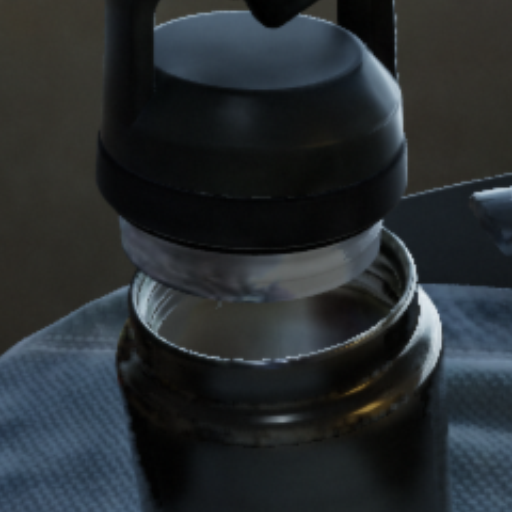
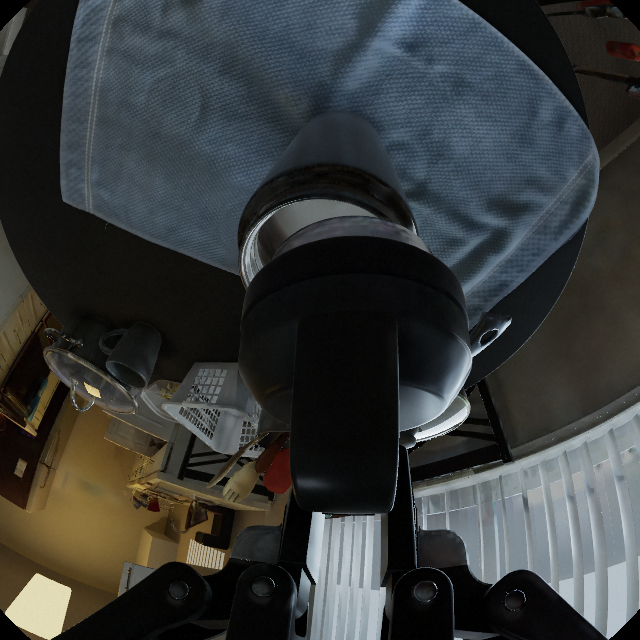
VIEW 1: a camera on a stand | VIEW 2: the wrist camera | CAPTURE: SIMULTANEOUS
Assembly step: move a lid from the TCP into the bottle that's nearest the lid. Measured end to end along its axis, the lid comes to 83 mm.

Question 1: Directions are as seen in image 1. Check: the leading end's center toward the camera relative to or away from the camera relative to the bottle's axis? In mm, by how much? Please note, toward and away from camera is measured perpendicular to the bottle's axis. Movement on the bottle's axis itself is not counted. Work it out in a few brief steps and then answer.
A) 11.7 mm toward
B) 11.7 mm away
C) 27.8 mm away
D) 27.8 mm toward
Image 1: leading end at [250, 235], bottle at [270, 277]
Image 2: leading end at [353, 286], bottle at [324, 277]
Let g be the gap along the axis, d the offset away from image 1's camera, and s the offset to the right in image 1
s ≈ -3.9 mm
In image 1 it looks 11.4 mm out along the axis: 0.84 g + 0.54 d = 11.4
In image 2 it looks 12.1 mm across the axis (right is positive): 0.99 d - 0.13 s = 12.1
Solving: g = 6.0 mm, d = 11.7 mm
So: B

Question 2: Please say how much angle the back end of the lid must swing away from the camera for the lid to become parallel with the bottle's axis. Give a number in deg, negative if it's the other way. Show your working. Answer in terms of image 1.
If it were straight, the lid would be seen about 59° from end-on
It's seen about 61° from end-on
Its back end leans 61 - 59 = 2° away from the camera, so its leading end points toward the camera
So: -2

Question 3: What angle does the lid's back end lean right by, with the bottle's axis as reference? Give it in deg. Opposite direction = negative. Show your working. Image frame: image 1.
Leading end at [250, 235]
50 mm back along its center line: [251, 57]
If it were straight, that would be at [228, 62]
The difference has a component of 23.4 px right
At about 4.07 px/mm, that's 23.4 / 4.07 = 5.7 mm
Its back end leans asin(5.7 / 50) = 7° that way, so its leading end points left
So: 7

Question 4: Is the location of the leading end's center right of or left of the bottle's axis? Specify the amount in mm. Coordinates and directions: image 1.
3.9 mm left

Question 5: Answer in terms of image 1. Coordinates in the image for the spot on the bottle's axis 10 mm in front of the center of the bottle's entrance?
[266, 243]

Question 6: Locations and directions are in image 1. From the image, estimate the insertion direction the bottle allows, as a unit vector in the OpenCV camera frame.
[0.14, 0.88, 0.46]

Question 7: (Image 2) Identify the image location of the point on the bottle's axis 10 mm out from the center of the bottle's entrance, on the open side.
[322, 293]

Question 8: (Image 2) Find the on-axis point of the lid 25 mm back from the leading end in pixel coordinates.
[354, 339]

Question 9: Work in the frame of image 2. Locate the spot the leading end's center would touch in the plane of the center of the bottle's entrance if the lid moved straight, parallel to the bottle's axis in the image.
[353, 276]

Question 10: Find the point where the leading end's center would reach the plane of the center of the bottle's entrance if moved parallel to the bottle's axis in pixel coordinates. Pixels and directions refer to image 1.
[252, 254]

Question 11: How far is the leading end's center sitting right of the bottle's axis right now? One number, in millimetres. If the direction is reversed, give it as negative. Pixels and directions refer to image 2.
12.2

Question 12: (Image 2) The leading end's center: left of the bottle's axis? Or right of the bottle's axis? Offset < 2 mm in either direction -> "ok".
Right
